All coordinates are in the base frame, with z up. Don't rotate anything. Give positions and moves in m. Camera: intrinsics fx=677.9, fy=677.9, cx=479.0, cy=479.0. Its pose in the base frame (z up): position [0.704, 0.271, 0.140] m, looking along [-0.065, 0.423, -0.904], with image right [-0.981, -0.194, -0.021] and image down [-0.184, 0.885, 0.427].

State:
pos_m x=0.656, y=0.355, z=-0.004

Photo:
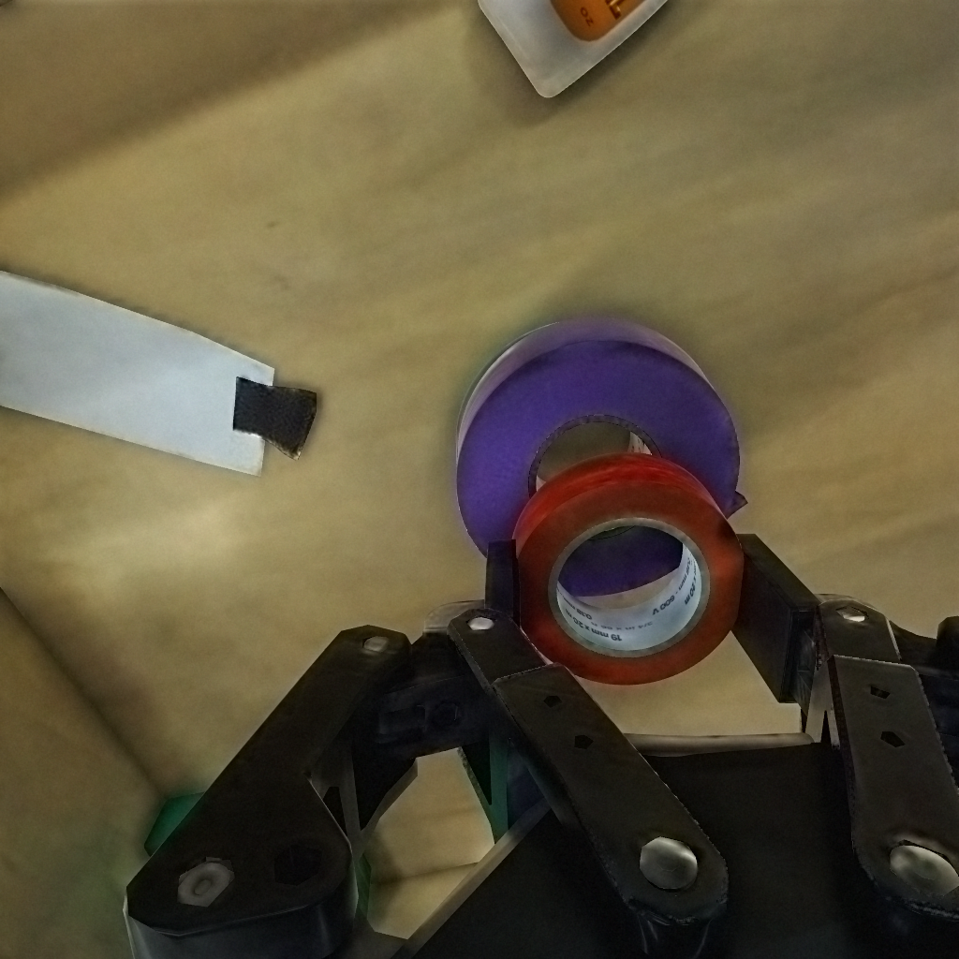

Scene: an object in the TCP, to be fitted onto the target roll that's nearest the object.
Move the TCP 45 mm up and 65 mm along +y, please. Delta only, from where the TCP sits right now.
x=0.000, y=0.065, z=0.045

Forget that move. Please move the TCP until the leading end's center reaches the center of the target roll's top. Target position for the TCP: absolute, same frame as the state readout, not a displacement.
x=0.664, y=0.341, z=-0.013
